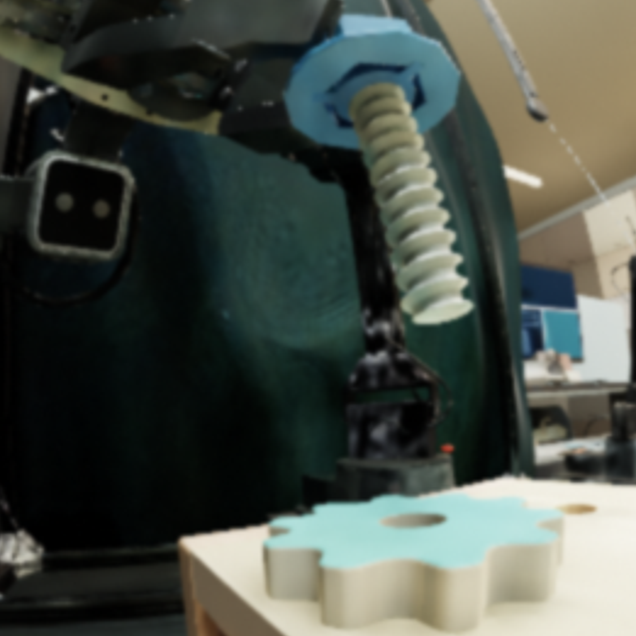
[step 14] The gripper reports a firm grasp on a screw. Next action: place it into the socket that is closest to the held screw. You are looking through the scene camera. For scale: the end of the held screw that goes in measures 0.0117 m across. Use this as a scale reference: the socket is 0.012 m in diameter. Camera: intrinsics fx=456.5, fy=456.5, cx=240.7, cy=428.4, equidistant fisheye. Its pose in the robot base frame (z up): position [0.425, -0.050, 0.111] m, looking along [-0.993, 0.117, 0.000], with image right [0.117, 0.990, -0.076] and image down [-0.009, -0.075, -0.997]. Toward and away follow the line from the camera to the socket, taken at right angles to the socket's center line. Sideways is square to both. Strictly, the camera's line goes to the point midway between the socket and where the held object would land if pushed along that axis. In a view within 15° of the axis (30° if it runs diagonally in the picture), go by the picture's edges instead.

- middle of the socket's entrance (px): (412, 519)
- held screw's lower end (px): (443, 317)
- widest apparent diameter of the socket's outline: 68 px
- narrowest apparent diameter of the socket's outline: 15 px
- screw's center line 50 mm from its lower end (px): (372, 83)
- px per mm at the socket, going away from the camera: 1.3
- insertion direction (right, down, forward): [0.08, 1.00, 0.00]
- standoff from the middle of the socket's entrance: 33 mm
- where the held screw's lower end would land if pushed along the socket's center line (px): (458, 525)

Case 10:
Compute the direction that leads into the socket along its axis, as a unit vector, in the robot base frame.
[0.00, 0.00, -1.00]

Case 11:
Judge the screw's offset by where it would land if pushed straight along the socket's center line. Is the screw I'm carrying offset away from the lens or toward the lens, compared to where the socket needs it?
It's offset toward the lens.

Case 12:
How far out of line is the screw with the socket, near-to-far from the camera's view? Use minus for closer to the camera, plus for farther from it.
-5 mm

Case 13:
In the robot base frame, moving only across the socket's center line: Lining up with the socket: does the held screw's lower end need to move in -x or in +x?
-x

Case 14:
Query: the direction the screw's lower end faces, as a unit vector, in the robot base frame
[0.06, 0.05, -1.00]
